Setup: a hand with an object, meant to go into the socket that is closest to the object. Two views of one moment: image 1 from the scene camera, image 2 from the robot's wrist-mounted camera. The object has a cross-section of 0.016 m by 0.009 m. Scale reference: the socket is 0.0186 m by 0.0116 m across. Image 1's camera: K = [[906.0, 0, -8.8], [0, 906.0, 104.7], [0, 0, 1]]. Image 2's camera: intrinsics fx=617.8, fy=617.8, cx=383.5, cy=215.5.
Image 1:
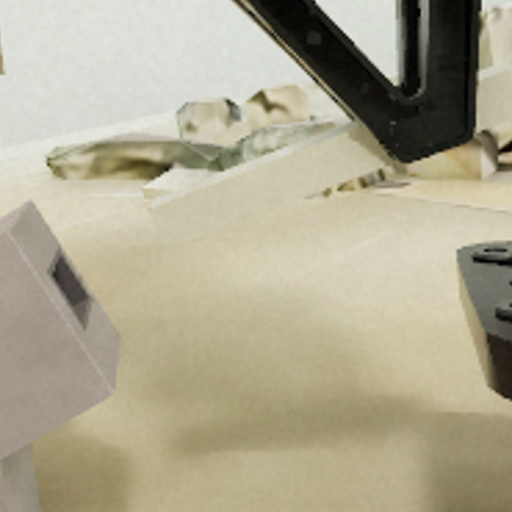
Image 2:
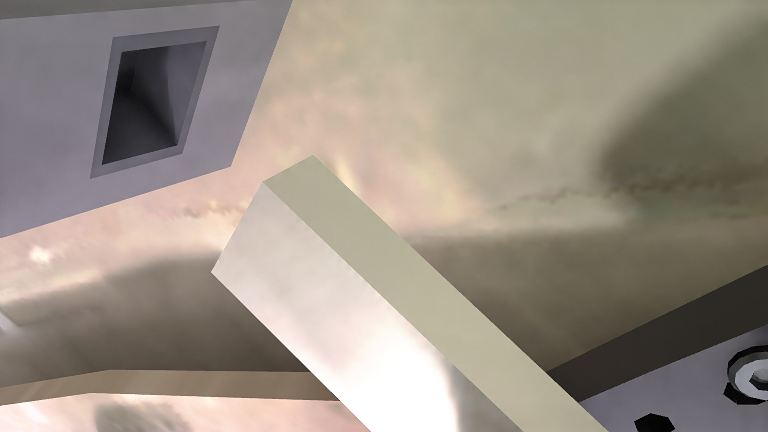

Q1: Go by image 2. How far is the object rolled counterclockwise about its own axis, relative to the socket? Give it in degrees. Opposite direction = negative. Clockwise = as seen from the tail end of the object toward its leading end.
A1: -4
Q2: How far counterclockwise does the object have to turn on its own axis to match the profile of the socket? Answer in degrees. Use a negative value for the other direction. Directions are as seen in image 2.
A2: 4
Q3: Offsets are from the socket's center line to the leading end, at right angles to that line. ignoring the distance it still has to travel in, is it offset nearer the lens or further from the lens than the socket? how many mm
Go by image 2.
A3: nearer the lens, 4 mm
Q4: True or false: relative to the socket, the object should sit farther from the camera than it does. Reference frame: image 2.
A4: True
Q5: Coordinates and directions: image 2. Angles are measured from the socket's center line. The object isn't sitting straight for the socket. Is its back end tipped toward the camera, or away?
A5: Away
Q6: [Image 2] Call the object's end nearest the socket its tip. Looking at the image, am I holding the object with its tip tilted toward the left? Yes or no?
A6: Yes
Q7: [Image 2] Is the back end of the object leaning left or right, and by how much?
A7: Right, 5°
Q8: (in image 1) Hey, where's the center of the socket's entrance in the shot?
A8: (71, 286)
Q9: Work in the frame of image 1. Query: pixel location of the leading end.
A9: (159, 223)
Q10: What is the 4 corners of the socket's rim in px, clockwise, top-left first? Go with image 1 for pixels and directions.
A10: (60, 253), (89, 297), (82, 322), (51, 275)
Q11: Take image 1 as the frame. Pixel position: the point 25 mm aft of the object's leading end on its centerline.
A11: (270, 180)
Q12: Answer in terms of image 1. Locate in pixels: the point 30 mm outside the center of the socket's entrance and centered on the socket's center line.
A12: (190, 214)
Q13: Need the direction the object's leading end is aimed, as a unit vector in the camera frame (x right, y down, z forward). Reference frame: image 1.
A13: [-0.89, 0.39, 0.25]
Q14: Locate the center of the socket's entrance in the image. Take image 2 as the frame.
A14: (153, 104)
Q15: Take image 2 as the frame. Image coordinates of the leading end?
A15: (261, 214)
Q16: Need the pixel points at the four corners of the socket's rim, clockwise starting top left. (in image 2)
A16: (121, 51), (206, 41), (177, 145), (101, 165)
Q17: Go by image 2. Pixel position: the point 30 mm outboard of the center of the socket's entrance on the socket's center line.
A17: (294, 272)
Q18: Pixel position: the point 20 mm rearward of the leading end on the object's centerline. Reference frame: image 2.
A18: (387, 336)
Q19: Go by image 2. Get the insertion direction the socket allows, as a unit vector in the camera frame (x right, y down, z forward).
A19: [-0.65, -0.70, 0.27]
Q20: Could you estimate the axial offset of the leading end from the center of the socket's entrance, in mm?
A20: 23
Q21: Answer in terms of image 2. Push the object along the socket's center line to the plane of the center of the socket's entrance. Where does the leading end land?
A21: (149, 83)
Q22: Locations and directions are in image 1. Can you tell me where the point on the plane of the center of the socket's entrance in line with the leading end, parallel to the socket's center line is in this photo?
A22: (69, 277)
